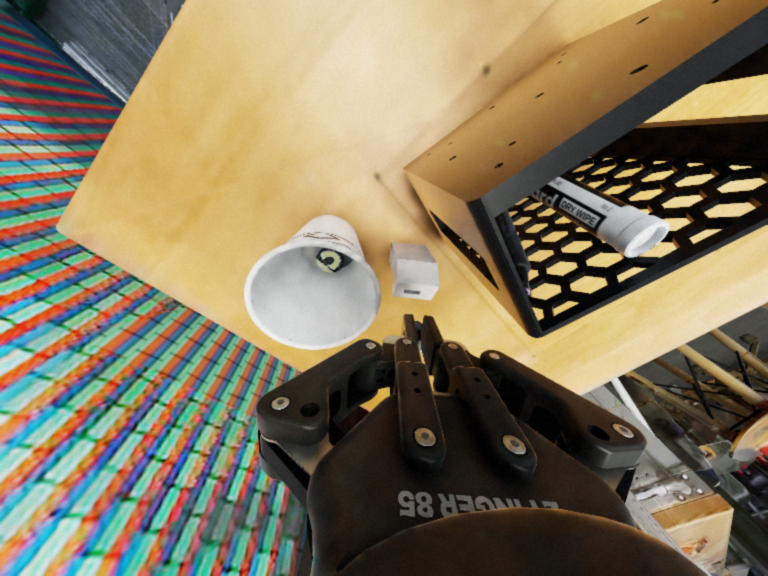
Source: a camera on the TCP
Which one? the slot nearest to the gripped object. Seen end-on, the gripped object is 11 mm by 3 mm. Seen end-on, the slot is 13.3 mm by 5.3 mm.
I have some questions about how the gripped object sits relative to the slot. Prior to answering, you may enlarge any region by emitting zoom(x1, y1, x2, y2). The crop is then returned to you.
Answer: zoom(370, 250, 470, 350)
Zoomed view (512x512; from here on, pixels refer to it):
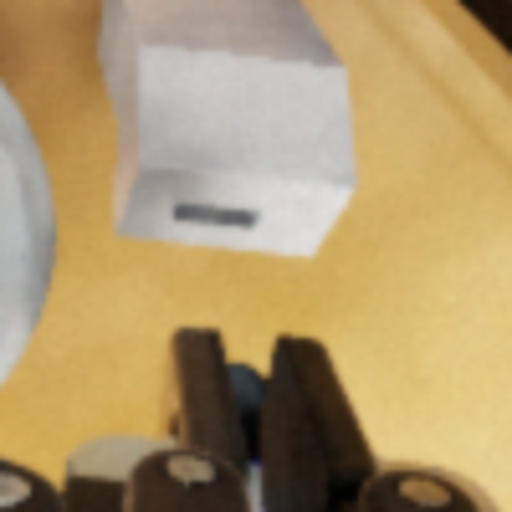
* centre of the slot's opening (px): (215, 216)
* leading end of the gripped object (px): (234, 366)
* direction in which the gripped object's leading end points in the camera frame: [0.11, -0.81, 0.58]
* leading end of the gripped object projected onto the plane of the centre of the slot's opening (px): (229, 209)
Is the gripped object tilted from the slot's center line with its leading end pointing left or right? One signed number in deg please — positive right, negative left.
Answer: 3
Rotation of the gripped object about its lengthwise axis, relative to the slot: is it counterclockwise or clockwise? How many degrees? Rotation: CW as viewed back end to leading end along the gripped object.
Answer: Can't tell exactly from this view: somewhere between 13° clockwise and 18° counterclockwise. A closer look or another angle would help.
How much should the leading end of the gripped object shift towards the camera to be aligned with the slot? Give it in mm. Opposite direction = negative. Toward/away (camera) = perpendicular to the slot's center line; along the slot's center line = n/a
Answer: -1.9
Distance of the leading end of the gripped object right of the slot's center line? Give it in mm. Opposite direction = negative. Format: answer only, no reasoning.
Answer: 2.1
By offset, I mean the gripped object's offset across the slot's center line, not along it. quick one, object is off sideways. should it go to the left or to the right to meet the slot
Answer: to the left
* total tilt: 5°
